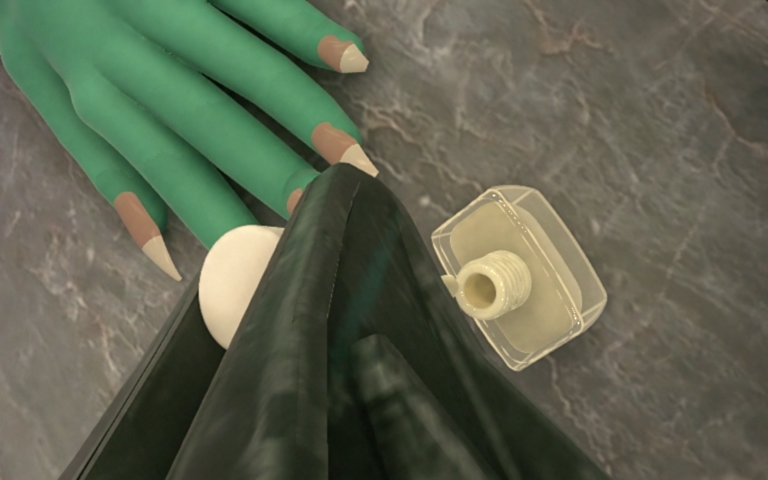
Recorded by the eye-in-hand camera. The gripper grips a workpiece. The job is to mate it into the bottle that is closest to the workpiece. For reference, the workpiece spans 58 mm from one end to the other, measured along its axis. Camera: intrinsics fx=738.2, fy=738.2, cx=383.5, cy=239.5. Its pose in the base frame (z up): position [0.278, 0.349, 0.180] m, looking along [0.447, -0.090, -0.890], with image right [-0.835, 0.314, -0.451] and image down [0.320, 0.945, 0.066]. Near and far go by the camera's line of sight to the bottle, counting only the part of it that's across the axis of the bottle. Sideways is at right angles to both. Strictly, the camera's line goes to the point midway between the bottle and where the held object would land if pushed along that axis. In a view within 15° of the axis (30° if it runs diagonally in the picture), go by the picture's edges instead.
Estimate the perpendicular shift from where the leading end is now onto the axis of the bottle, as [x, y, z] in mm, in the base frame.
[-1.3, 2.2, 0.0]

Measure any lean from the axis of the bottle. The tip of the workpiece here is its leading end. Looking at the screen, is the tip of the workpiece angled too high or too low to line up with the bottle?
Too low

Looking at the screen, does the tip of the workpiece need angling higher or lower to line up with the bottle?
Higher

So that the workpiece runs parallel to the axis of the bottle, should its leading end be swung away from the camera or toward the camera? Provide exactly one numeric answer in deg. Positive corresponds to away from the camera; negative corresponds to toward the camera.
1

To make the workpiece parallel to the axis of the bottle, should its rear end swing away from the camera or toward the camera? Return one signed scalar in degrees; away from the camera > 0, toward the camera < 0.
-1

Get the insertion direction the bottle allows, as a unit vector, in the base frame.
[0.00, 0.00, -1.00]

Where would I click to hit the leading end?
(455, 287)

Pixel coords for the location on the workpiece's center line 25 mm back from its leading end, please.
(386, 288)

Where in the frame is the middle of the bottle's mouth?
(479, 291)

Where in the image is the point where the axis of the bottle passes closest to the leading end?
(465, 296)

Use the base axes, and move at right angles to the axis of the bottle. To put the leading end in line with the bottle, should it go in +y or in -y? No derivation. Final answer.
+y

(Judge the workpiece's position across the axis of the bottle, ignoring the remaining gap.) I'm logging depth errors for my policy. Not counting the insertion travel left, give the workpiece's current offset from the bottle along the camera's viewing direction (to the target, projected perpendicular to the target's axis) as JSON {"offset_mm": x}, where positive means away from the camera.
{"offset_mm": 1.3}

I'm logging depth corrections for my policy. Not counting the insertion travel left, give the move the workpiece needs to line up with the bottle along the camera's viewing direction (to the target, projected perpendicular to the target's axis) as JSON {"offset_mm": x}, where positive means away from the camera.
{"offset_mm": -1.3}

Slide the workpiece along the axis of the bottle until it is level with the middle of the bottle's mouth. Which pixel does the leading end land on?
(469, 282)
